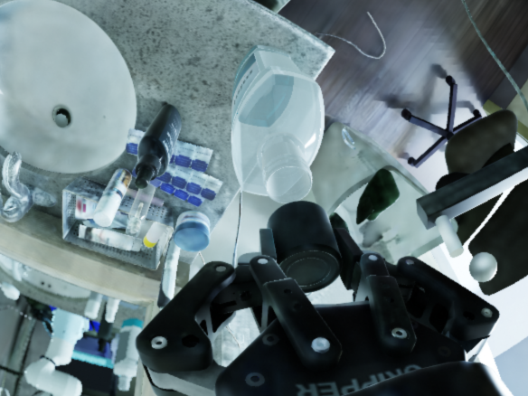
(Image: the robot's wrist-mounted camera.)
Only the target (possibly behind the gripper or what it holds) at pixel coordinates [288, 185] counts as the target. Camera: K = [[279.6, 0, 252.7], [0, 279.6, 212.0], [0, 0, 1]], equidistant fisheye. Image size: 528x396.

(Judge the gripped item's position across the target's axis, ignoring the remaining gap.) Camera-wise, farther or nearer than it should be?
Farther
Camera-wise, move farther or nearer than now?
Nearer
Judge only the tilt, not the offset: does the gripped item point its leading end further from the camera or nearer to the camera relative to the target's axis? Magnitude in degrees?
further, 6°
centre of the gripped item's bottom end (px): [298, 225]
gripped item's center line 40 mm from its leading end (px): [307, 272]
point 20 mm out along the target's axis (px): [293, 203]
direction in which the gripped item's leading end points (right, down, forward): [-0.01, -0.61, 0.79]
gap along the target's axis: 30.0 mm
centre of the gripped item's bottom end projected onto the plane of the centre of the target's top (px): [291, 196]
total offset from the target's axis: 11.0 mm
